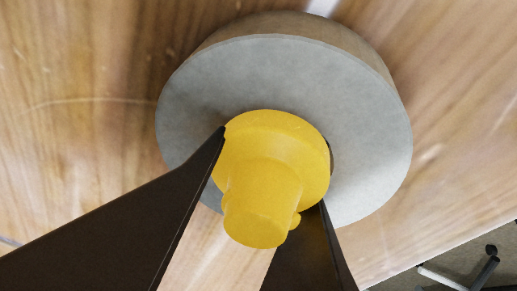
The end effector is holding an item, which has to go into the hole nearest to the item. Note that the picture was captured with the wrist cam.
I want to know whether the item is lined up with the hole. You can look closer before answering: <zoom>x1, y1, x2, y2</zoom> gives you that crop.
<zoom>140, 40, 380, 280</zoom>
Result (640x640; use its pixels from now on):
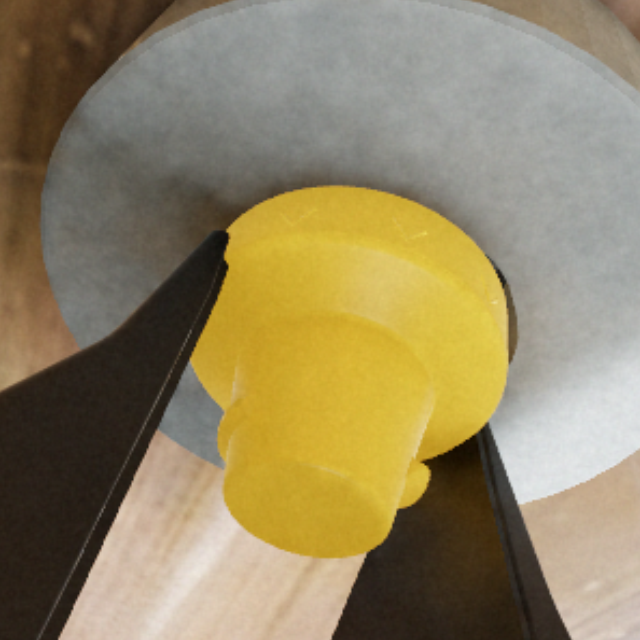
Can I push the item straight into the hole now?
Not yet. Shift the item 0.11 cm right and 0.38 cm away from the camera. Then slide it straight in.
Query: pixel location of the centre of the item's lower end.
(351, 314)
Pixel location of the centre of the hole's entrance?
(357, 327)
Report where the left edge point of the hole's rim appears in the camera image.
(206, 295)
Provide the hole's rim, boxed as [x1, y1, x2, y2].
[206, 196, 517, 427]
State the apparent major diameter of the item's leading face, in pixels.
304
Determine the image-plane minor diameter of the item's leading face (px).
223
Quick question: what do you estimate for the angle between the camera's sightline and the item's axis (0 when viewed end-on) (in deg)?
43
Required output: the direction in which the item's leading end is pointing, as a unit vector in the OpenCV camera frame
[0.19, -0.63, 0.75]
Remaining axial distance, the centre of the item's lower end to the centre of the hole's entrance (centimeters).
0.17 cm
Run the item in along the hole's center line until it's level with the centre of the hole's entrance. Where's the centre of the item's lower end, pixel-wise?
(353, 305)
